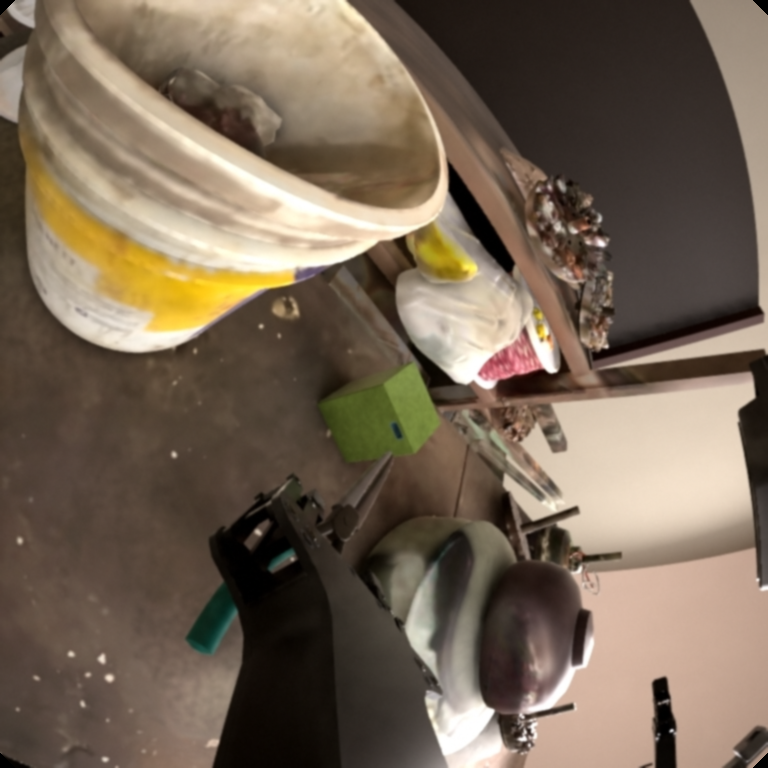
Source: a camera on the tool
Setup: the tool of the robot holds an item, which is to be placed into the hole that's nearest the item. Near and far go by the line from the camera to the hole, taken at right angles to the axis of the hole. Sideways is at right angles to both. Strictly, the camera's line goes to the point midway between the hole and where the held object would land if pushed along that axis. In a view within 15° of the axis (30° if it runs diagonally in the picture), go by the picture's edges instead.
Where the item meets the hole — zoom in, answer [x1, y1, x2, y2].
[330, 410, 440, 520]
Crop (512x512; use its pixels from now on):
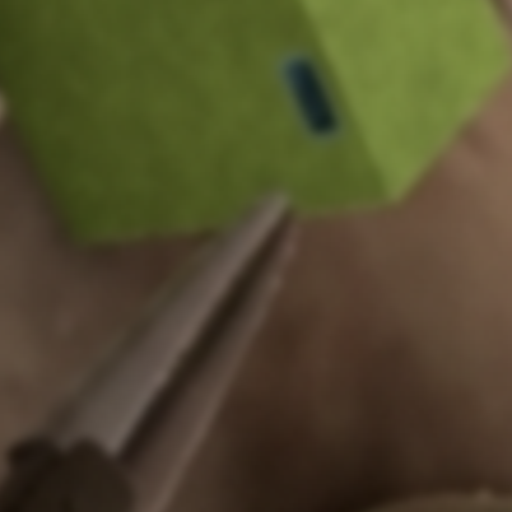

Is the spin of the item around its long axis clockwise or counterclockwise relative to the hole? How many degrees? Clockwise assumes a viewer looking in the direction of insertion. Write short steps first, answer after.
Across its leading end, its midline runs from [275, 188] to [296, 221]
Matched to the hole, that would run from [278, 187] to [293, 222]
So it's rolled about 9° counterclockwise
Answer: Counterclockwise, 9°

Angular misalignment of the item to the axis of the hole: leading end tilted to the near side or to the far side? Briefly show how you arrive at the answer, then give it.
If it were straight, the item would be seen about 46° from end-on
It's seen about 32° from end-on
Its tail end leans 46 - 32 = 14° to the near side, so its leading end points to the far side
Answer: Far side

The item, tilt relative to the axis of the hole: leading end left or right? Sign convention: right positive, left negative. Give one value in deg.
-5

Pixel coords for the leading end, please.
[285, 204]

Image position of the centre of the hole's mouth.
[310, 97]

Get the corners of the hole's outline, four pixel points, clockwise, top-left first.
[279, 63], [308, 57], [341, 130], [312, 135]

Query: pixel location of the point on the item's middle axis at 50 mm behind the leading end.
[169, 371]

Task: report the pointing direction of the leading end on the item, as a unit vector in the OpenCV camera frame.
[0.32, -0.27, 0.91]

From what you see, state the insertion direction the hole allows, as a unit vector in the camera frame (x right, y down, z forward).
[0.51, -0.37, 0.78]

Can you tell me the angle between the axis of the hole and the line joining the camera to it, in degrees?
42°

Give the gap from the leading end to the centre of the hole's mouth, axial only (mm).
26.6 mm

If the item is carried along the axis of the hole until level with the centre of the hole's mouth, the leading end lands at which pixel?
[365, 121]
